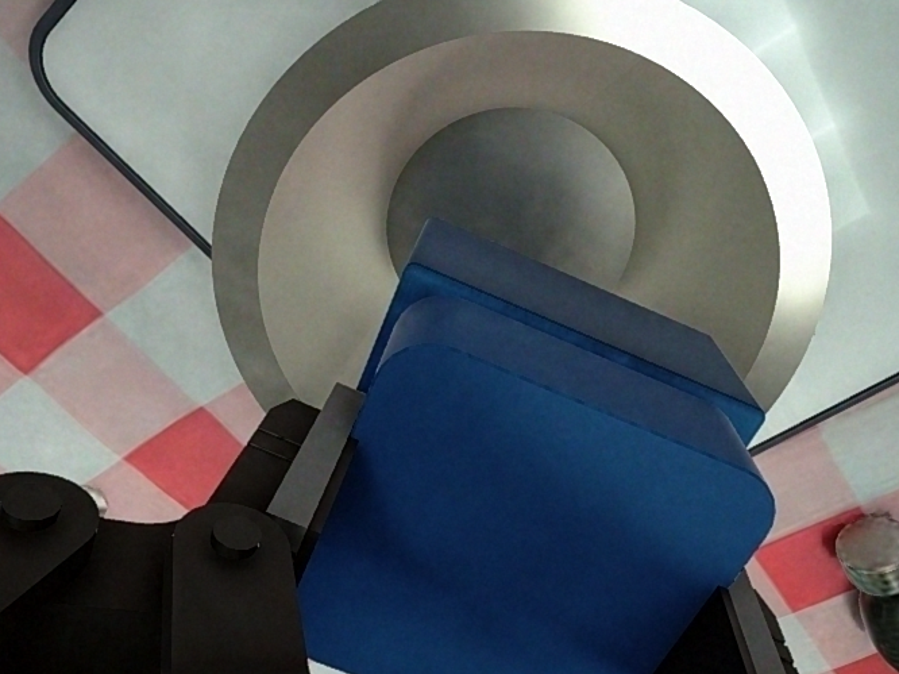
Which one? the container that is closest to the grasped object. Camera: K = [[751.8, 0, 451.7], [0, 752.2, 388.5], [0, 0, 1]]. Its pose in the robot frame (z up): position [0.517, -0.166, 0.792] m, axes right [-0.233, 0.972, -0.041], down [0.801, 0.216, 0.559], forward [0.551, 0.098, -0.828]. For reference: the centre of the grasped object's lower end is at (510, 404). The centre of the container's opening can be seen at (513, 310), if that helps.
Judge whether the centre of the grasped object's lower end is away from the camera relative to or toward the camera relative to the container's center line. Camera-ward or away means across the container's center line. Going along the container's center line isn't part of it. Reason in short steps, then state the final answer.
Leading end at (510, 404), container at (513, 310)
Gap along the axis ≈ 16.1 mm
Pushed straight in, it lands at (508, 365)
Its miss has a component of 54.7 px away from the camera
Scale that way ≈ 3.74 px/mm
Offset = 54.7 / 3.74 = 14.6 mm
=> away

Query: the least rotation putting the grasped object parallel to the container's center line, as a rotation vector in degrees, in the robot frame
[-4, 9, 0]

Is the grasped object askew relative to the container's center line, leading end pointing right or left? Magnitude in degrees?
right, 1°

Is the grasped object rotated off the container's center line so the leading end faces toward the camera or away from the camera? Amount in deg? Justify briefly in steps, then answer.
Leading end at (510, 404)
50 mm back along its center line: (510, 541)
If it were straight, that would be at (517, 580)
The difference has a component of 36.3 px toward the camera
At about 4.35 px/mm, that's 36.3 / 4.35 = 8.3 mm
Its tail end leans asin(8.3 / 50) = 10° that way, so its leading end points away from the camera
=> away, 10°

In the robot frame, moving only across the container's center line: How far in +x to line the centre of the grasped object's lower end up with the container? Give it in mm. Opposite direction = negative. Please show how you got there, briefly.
Move right ≈ 1.8 mm, along [-0.32, 0.95, 0.00]
Move away from the camera ≈ -14.6 mm, along [0.95, 0.32, 0.00]
x: 1.8 × -0.32 + -14.6 × 0.95 = -14.4 mm
=> -14.4

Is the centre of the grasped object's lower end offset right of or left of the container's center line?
left

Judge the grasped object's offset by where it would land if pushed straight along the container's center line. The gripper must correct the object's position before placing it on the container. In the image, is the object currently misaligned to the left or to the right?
To the left

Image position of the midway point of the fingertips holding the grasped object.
(512, 516)

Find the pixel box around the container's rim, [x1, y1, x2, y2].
[260, 32, 779, 500]

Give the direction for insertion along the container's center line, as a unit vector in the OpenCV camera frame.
[0.04, -0.56, 0.83]

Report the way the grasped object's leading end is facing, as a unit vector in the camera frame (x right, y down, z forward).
[0.07, -0.41, 0.91]

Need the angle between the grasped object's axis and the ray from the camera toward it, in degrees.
26°
